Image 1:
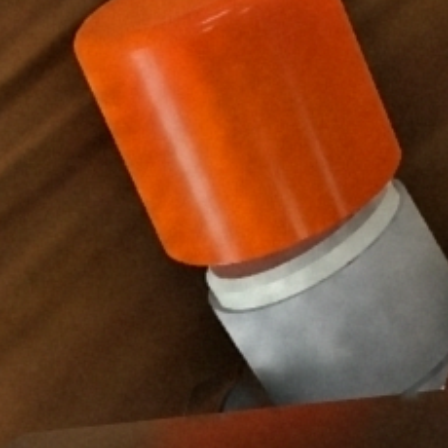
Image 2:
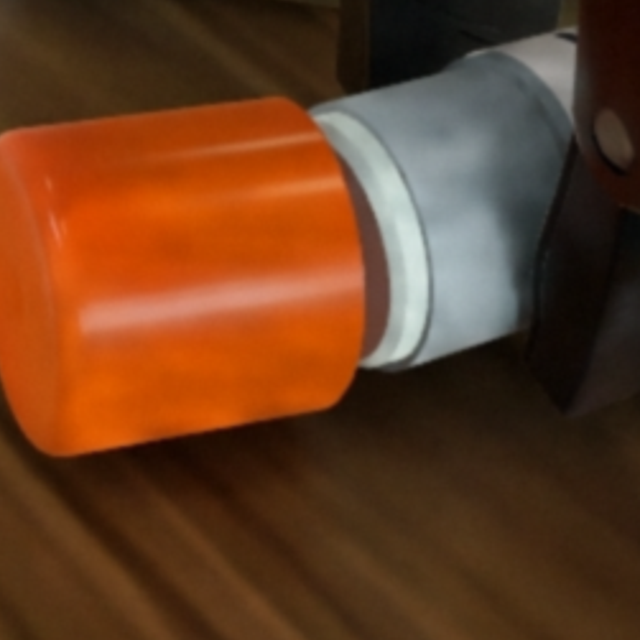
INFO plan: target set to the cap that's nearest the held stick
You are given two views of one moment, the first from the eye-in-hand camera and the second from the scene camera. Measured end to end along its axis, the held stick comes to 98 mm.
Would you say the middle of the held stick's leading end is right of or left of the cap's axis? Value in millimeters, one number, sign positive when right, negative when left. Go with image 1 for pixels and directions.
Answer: -0.1
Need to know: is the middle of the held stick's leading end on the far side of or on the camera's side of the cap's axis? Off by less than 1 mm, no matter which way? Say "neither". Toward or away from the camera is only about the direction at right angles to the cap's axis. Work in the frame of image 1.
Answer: neither
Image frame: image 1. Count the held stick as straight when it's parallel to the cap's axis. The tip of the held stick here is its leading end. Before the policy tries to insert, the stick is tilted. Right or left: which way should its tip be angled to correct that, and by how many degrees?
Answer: Right, 8 degrees
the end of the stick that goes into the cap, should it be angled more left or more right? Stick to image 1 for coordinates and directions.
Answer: right
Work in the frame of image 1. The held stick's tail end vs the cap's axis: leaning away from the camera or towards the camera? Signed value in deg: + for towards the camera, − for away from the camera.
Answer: 2
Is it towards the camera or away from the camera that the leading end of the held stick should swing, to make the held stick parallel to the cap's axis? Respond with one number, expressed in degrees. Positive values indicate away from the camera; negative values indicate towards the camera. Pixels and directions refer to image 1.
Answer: -2
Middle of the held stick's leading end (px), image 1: (291, 218)
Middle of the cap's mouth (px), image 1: (282, 197)
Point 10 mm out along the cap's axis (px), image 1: (317, 276)
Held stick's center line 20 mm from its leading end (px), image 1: (380, 363)
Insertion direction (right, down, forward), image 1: [-0.37, -0.87, -0.33]
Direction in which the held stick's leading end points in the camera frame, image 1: [-0.49, -0.82, -0.30]
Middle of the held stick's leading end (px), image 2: (324, 247)
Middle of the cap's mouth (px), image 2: (296, 252)
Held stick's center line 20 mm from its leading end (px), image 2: (510, 191)
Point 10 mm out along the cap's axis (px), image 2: (399, 236)
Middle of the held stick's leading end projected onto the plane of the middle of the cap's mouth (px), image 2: (297, 252)
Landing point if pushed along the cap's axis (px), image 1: (282, 198)
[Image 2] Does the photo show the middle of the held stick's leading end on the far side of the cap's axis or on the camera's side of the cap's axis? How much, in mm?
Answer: Camera's side, 0.2 mm
